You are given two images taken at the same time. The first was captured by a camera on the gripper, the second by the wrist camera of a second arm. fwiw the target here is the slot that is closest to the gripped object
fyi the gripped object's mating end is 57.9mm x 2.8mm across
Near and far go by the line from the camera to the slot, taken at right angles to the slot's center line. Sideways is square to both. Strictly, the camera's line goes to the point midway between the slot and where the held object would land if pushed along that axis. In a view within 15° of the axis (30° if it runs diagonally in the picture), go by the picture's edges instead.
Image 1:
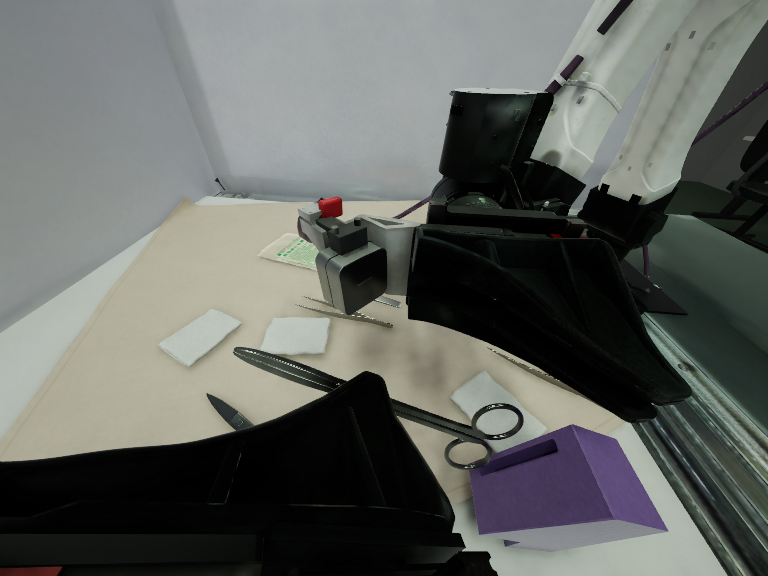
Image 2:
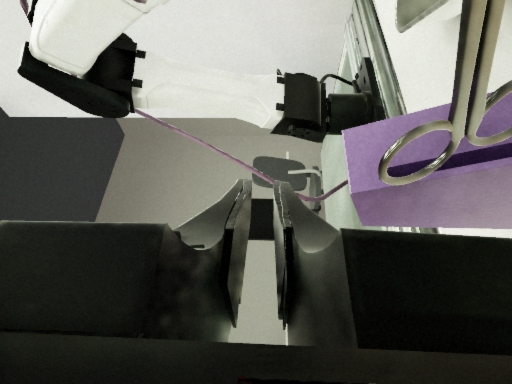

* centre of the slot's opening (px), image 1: (513, 459)
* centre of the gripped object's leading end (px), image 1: (502, 445)
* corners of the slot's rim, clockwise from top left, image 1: (478, 465), (553, 438), (559, 451), (480, 476)
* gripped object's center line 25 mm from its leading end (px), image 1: (467, 433)
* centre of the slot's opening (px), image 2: (460, 159)
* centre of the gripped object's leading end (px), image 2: (459, 158)
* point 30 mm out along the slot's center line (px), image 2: (467, 106)
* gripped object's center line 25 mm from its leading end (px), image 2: (466, 114)
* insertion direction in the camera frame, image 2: [0.42, 0.49, 0.76]
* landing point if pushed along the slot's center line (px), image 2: (457, 171)
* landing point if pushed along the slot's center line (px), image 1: (513, 449)
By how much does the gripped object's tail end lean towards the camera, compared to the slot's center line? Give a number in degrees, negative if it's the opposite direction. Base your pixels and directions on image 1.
-1
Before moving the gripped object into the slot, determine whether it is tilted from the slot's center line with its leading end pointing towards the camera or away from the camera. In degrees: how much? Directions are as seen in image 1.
1 degree towards
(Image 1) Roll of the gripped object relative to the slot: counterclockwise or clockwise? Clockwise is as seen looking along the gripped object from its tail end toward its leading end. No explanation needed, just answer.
counterclockwise
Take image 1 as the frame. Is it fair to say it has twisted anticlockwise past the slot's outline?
Yes
